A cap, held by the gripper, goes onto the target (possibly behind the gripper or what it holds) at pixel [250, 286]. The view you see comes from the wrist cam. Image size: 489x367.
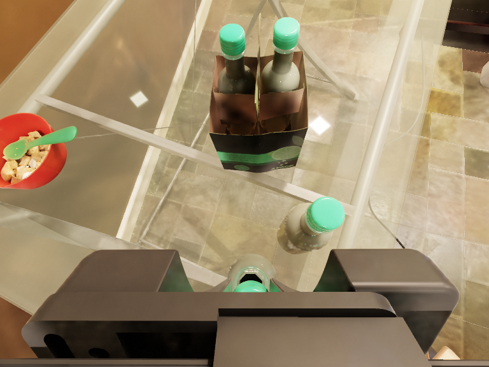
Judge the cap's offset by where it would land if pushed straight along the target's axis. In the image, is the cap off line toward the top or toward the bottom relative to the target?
Toward the bottom
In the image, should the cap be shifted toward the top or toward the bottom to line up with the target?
Toward the top
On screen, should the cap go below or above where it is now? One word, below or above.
above
